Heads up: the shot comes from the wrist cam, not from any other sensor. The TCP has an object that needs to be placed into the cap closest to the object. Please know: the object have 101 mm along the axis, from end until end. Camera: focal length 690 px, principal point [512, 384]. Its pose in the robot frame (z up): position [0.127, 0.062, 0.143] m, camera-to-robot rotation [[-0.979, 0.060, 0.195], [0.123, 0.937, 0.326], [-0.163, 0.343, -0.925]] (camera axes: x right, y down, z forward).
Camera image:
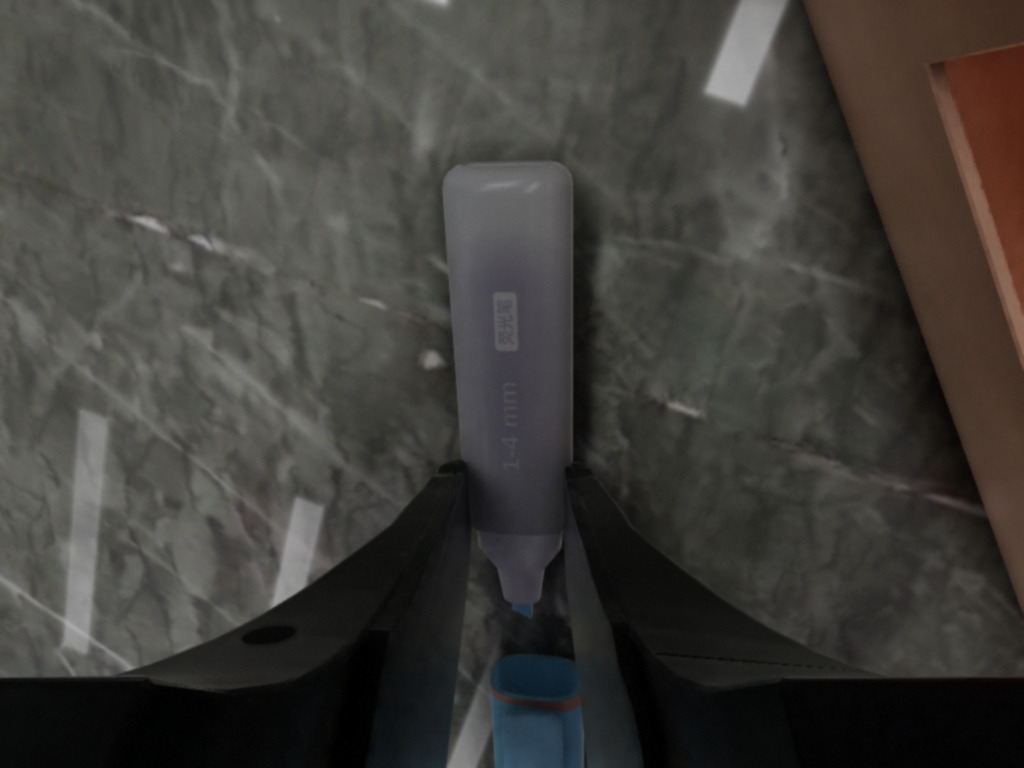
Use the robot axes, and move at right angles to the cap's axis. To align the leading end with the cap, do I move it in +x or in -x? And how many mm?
-x, 1 mm

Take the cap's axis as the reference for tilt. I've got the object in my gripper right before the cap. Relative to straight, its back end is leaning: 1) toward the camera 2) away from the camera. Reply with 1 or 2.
1

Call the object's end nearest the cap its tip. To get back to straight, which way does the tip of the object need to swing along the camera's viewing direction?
Toward the camera

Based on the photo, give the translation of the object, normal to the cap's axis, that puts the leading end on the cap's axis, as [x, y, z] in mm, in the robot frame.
[-1.4, 0.1, -3.4]

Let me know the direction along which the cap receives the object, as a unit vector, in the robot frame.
[0.09, 1.00, 0.00]

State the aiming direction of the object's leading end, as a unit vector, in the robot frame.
[0.10, 0.99, -0.06]

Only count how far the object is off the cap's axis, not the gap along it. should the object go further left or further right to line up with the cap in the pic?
further right

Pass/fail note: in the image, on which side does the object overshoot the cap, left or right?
Left

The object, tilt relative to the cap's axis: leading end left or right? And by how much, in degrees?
Left, 0.1 degrees

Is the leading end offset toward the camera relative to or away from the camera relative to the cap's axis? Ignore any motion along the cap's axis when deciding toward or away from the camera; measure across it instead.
Toward

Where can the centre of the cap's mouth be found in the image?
[536, 676]

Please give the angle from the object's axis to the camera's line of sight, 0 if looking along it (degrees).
48.2 degrees

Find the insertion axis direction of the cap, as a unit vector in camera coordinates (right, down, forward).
[0.04, 0.94, 0.34]

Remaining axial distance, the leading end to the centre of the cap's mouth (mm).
21 mm

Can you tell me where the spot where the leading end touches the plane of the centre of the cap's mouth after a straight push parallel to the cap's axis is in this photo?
[529, 686]
